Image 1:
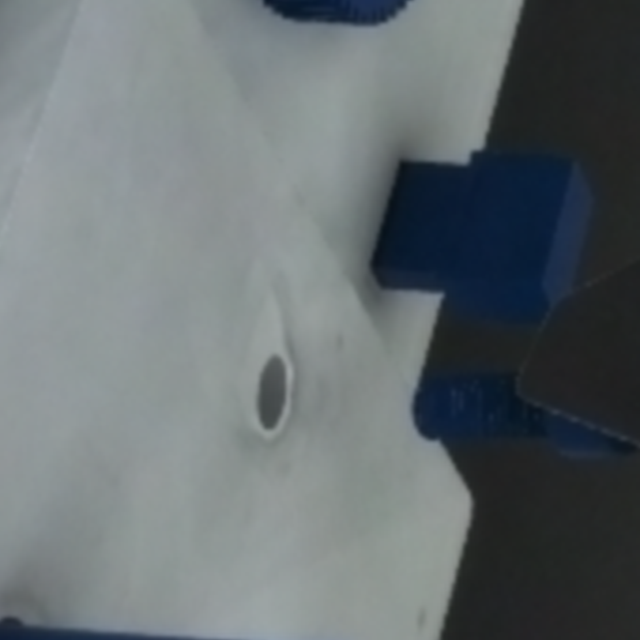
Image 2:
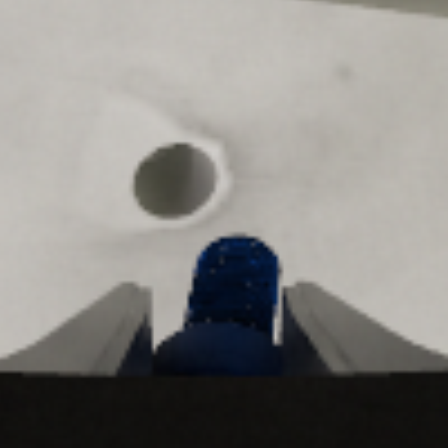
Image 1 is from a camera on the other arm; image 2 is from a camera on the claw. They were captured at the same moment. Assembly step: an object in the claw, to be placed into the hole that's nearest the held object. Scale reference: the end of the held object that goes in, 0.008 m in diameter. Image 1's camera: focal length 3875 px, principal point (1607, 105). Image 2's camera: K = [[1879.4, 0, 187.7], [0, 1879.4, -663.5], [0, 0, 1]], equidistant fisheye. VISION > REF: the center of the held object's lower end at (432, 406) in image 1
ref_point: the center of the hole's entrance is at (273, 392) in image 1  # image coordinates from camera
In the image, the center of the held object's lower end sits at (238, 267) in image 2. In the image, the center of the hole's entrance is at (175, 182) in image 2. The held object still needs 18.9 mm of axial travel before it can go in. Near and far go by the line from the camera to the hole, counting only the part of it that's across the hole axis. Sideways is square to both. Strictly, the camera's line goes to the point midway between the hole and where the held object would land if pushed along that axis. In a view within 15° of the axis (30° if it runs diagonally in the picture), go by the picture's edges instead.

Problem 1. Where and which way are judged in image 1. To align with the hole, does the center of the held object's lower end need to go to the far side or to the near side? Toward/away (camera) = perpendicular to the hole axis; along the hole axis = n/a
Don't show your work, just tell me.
Near side
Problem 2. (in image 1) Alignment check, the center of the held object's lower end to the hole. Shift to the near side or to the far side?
Near side
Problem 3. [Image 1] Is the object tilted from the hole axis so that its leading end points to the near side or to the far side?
Far side
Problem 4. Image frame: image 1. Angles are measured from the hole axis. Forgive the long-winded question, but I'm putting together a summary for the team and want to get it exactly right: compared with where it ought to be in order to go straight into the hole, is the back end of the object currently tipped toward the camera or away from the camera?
Toward
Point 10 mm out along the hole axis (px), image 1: (355, 398)
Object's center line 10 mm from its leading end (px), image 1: (501, 405)
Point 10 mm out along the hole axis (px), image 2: (197, 226)
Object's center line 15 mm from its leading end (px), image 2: (225, 348)
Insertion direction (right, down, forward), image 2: [-0.23, -0.04, 0.97]
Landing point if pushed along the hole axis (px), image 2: (192, 179)
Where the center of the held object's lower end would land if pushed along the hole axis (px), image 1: (278, 395)
